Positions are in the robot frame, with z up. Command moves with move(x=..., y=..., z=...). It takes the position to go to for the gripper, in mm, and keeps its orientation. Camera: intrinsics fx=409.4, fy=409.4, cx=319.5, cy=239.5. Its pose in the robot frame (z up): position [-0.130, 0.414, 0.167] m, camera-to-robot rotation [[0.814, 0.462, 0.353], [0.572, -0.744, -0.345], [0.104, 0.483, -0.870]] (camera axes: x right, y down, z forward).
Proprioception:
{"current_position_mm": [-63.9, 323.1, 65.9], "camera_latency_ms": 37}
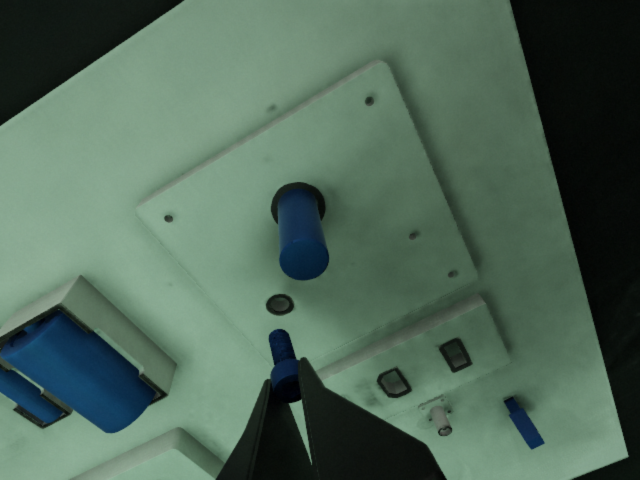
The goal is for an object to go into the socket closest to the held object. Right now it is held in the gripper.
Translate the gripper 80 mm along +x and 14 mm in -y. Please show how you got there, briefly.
Now at [-63.9, 323.1, 65.9]
Move by [80.0, -14.0, 0.0]
x: -63.9 + 80.0 = 16.1
y: 323.1 - 14.0 = 309.1
z: 65.9 + 0.0 = 65.9
Answer: move(x=16.1, y=309.1, z=65.9)
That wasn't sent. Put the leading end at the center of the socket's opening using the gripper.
move(x=-59.3, y=317.7, z=36.7)
